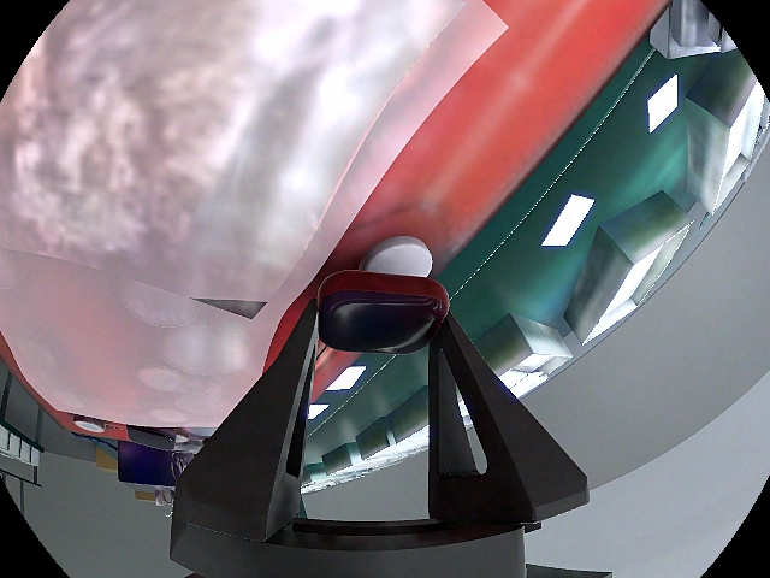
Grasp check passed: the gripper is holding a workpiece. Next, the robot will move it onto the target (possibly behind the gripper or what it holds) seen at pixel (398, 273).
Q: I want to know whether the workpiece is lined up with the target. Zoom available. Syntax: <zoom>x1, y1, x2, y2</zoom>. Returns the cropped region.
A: <zoom>260, 160, 510, 410</zoom>
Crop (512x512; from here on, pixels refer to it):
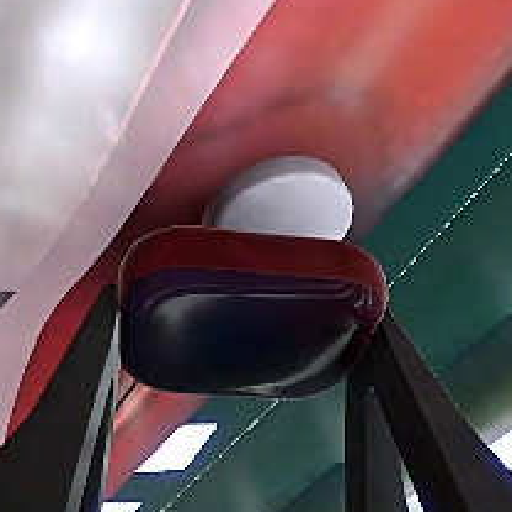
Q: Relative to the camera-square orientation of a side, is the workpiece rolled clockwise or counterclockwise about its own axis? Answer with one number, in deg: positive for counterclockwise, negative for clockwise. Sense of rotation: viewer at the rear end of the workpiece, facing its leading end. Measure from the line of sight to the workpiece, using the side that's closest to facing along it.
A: -10
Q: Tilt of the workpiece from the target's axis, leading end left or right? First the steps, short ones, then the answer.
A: Leading end at (244, 294)
10 mm back along its center line: (245, 342)
If it were straight, that would be at (261, 340)
The difference has a component of 14.7 px left
At about 5.92 px/mm, that's 14.7 / 5.92 = 2.5 mm
Its rear end leans asin(2.5 / 10) = 14° that way, so its leading end points right
So: right
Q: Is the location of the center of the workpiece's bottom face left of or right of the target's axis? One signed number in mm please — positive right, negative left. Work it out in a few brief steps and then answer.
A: Leading end at (244, 294), target at (283, 233)
Gap along the axis ≈ 11.5 mm
Pushed straight on, it lands at (227, 247)
Its miss has a component of 57.4 px left
Scale that way ≈ 5.24 px/mm
Offset = 57.4 / 5.24 = 11.0 mm
So: -11.0
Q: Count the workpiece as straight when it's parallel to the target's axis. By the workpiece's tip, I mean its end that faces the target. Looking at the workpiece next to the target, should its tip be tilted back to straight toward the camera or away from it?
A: Its tip should be tilted back toward the camera.
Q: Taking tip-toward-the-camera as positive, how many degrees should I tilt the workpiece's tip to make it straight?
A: 5 degrees
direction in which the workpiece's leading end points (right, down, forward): [-0.04, -0.77, 0.64]
